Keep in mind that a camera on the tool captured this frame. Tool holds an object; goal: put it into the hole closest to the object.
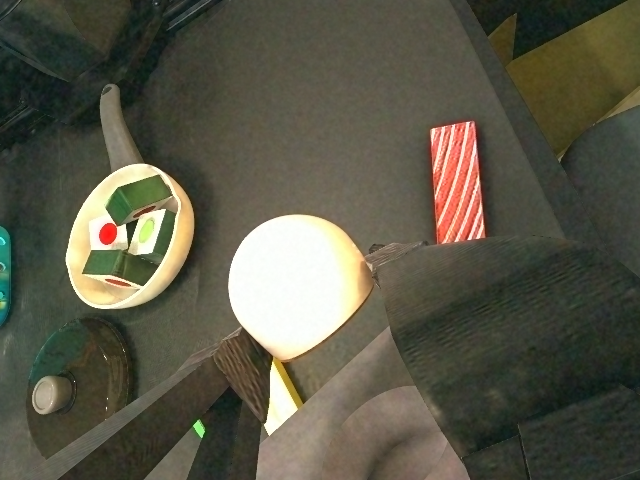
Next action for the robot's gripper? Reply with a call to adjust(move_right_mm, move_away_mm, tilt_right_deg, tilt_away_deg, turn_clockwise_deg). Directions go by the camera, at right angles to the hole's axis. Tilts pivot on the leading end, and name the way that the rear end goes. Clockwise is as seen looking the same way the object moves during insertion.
adjust(-6.7, -6.4, 5, -2, 0)
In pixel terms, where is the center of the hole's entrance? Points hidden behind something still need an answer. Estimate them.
[382, 439]
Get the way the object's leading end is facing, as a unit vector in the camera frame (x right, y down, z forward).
[0.63, 0.77, 0.11]
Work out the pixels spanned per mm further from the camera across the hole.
2.3
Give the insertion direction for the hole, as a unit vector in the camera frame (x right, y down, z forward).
[0.55, 0.83, 0.12]
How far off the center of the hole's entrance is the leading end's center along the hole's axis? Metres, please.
0.0365 m
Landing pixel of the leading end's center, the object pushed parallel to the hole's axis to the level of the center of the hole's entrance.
[393, 413]
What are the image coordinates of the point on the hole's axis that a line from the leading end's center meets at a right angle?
[310, 335]
